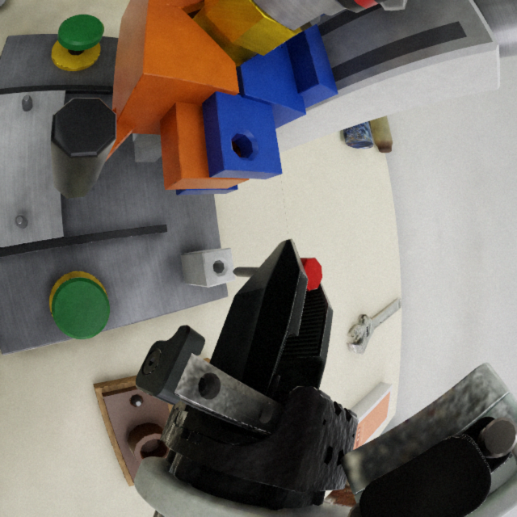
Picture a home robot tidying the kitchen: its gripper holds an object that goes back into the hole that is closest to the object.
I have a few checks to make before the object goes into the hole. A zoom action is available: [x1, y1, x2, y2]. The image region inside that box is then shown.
[180, 220, 280, 320]
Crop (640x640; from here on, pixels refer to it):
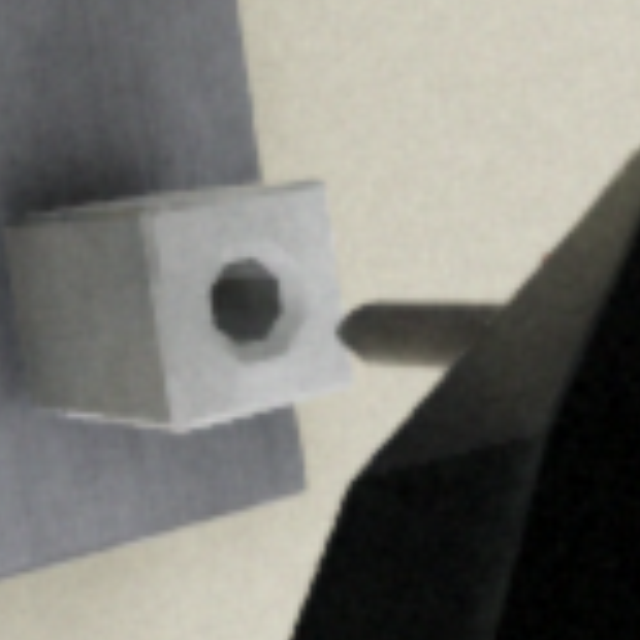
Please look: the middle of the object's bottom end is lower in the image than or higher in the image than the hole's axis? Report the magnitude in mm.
3 mm lower
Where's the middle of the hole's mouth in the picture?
(255, 301)
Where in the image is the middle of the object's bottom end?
(345, 331)
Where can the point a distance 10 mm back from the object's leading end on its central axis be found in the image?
(406, 333)
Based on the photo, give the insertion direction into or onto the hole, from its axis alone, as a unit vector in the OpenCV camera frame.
[-0.66, 0.02, 0.76]
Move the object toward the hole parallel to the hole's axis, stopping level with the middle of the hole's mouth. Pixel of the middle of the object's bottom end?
(250, 328)
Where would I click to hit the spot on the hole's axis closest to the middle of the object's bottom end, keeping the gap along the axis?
(350, 302)
